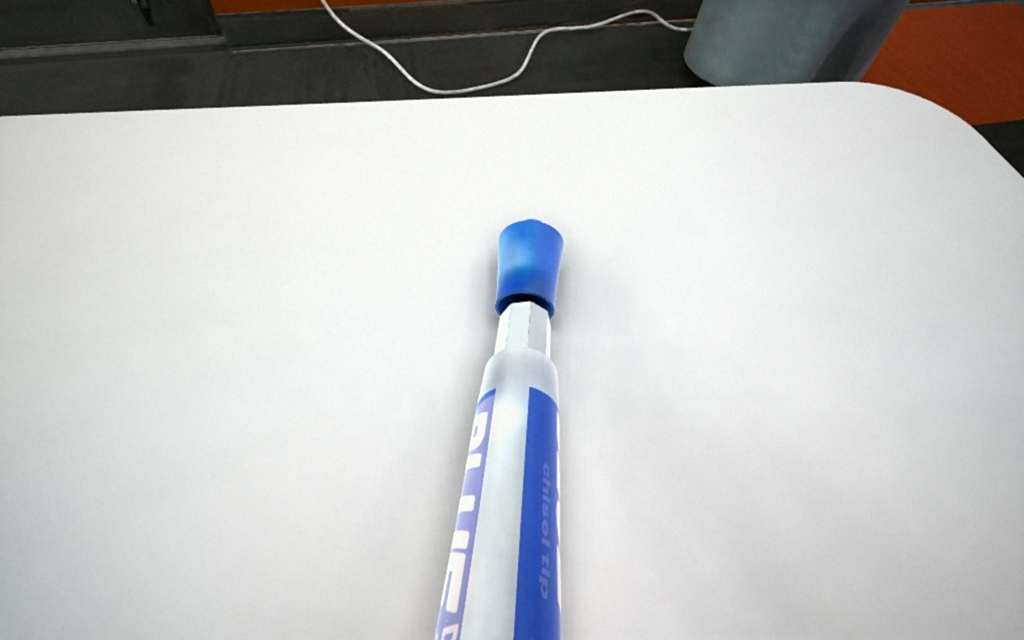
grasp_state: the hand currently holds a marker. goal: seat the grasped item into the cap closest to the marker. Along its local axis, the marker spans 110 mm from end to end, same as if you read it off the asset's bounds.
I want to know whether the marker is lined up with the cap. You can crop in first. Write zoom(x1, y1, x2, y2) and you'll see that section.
zoom(360, 240, 670, 550)
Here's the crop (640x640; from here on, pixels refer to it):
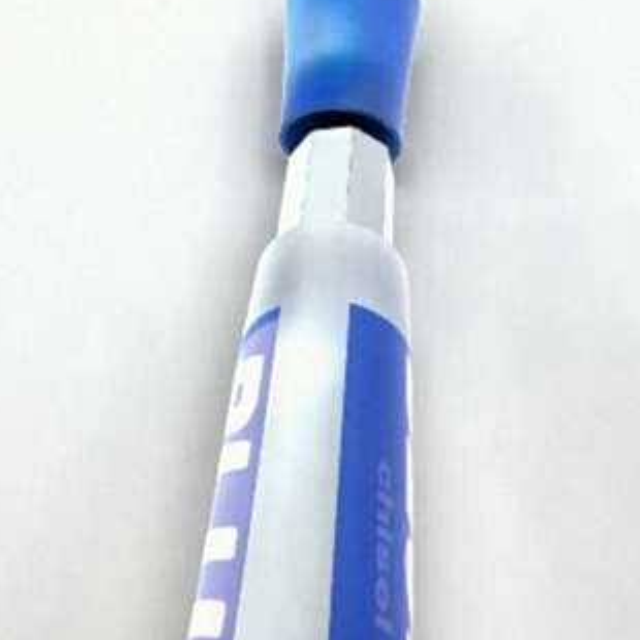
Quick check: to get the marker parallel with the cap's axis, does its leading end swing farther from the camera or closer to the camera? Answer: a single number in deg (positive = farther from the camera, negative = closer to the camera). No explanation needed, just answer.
-19
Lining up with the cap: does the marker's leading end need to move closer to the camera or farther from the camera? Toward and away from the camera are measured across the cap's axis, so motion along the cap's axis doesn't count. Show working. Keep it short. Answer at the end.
Leading end at x=341, y=168, cap at x=340, y=143
Gap along the axis ≈ 5.7 mm
Pushed straight in, it lands at x=345, y=131
Its miss has a component of 12.5 px closer to the camera
Scale that way ≈ 4.51 px/mm
Offset = 12.5 / 4.51 = 2.8 mm
Answer: farther
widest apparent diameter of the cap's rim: 111 px
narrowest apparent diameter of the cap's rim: 62 px
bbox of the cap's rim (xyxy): [285, 109, 395, 173]
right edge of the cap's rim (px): x=396, y=148
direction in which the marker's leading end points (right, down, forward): [0.08, -0.61, 0.79]
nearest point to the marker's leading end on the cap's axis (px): x=336, y=180
